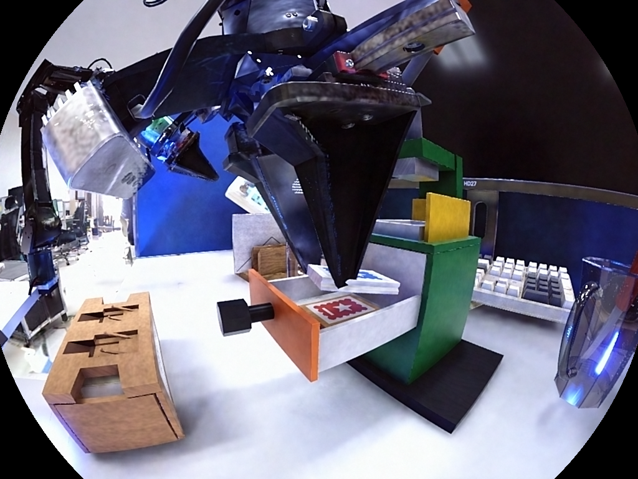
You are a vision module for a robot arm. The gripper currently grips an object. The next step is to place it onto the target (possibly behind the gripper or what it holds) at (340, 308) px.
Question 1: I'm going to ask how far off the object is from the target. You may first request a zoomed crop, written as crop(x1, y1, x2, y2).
crop(240, 220, 440, 420)
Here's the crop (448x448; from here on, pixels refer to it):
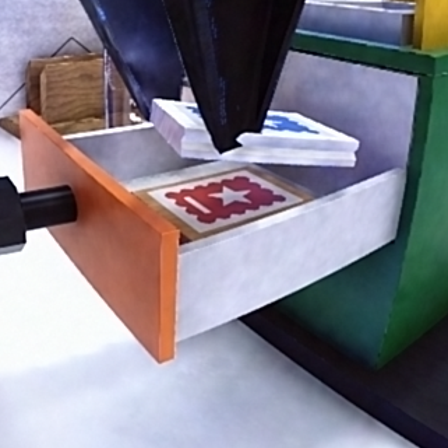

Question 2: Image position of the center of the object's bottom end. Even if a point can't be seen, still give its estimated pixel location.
(247,144)

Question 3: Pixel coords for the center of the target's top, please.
(226,197)

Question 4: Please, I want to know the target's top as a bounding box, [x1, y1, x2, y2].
[130, 165, 321, 242]

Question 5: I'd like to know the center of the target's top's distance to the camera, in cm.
14.2 cm

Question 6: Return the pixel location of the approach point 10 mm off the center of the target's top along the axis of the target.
(228,163)

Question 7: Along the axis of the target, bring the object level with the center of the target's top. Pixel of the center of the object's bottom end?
(241,217)

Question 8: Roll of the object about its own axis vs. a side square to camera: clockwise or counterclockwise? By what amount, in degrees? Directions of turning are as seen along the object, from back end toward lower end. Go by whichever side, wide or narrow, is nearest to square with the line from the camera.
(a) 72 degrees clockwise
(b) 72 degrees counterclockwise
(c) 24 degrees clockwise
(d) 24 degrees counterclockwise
d

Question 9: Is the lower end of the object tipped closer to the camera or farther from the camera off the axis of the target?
closer

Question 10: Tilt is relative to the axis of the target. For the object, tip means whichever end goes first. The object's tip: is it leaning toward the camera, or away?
toward

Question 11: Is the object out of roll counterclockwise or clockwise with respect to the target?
clockwise

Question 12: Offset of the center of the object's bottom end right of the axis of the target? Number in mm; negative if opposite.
4

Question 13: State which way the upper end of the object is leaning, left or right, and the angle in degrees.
Right, 6 degrees

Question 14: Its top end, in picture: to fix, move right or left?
left

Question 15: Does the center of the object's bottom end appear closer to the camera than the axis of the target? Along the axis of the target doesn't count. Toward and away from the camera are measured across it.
yes

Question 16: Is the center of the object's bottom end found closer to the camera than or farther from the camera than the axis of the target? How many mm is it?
11 mm closer
